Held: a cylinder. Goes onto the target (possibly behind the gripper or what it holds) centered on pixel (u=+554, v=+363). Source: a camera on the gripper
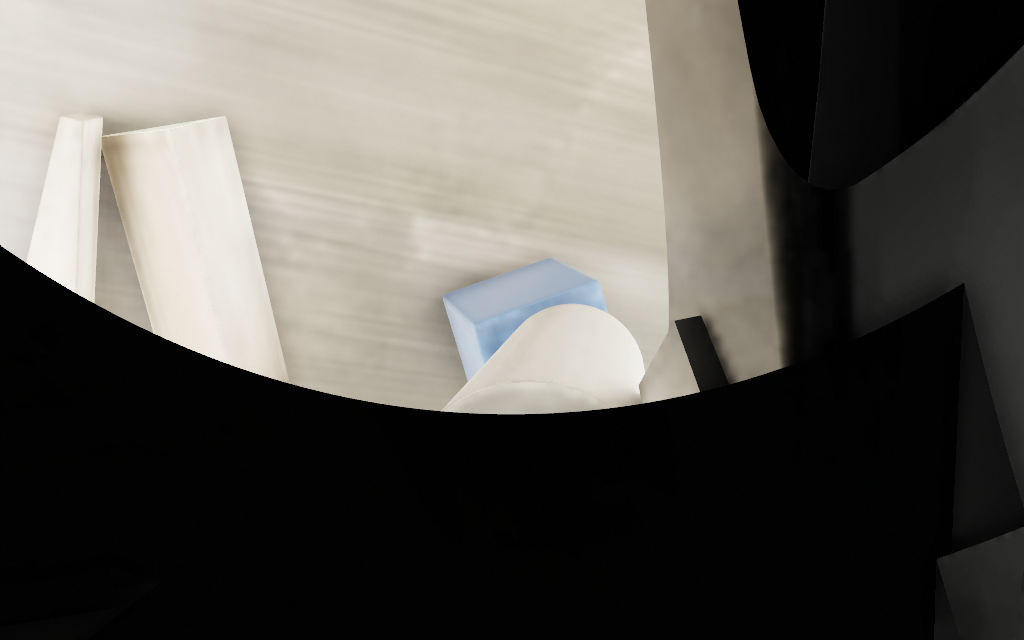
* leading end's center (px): (572, 374)
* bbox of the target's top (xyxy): [473, 278, 630, 446]
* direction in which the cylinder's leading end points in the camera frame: [0.12, -0.11, 0.99]
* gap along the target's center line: 9.9 mm
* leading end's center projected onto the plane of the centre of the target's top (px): (555, 361)
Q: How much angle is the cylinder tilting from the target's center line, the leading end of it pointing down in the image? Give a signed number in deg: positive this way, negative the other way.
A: 8
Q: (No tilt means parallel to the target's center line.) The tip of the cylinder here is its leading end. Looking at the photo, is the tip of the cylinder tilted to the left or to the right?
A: To the right.
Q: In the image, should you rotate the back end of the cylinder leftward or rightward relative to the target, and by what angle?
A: Rightward, 24°
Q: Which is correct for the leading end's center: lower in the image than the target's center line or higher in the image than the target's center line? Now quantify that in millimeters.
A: 0.5 mm higher
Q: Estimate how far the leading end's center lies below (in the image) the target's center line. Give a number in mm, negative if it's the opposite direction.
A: -0.5
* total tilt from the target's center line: 25 deg
